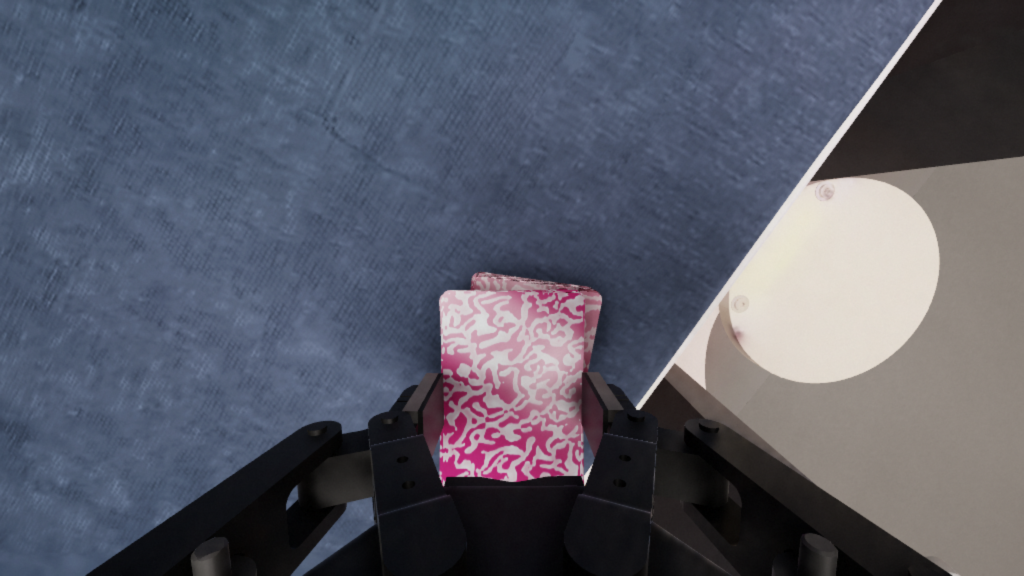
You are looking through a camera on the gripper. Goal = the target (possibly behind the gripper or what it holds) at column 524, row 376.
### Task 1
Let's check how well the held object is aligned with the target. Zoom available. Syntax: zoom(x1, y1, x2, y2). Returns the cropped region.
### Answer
zoom(350, 210, 670, 530)
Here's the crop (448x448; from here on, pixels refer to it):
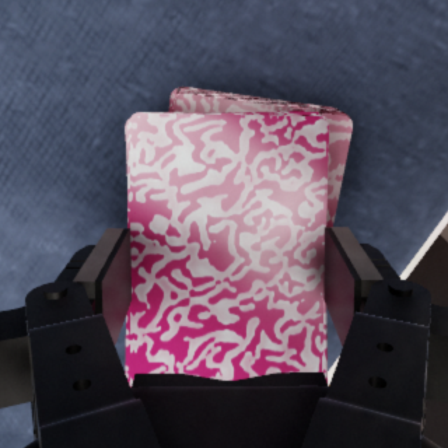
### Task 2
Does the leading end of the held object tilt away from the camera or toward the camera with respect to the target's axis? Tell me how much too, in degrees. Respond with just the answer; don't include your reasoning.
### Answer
away, 7 degrees
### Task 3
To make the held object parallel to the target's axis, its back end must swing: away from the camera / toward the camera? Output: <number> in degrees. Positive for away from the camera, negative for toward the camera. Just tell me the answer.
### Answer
7
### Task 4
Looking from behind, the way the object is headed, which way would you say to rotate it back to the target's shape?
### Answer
Clockwise.
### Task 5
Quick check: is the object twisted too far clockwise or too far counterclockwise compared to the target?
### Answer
counterclockwise
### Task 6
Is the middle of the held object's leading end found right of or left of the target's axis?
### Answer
left
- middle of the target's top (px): (243, 233)
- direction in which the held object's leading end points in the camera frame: [-0.01, -0.06, 1.00]
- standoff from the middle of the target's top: 13.9 mm
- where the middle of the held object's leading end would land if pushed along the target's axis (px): (229, 236)
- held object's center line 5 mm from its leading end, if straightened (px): (231, 263)
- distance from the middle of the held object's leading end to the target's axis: 4.7 mm
